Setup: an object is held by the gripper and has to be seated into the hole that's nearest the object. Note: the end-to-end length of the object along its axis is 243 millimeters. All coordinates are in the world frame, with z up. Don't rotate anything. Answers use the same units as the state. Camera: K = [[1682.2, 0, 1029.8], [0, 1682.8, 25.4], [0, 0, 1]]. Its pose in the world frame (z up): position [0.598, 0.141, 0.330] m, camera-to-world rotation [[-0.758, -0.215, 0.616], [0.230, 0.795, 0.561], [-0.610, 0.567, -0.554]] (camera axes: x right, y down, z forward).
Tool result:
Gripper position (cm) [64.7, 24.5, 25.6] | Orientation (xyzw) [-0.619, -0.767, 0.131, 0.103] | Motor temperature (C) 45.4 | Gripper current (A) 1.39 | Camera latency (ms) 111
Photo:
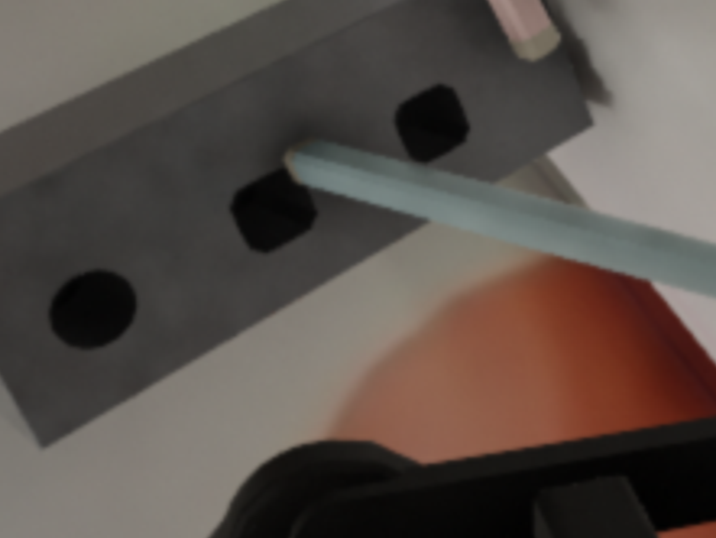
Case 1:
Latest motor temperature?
45.4 C
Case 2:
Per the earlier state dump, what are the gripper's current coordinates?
[64.7, 24.5, 25.6]
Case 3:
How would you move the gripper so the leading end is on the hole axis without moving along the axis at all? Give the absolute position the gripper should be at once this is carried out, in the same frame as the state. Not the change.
[64.6, 24.9, 26.5]
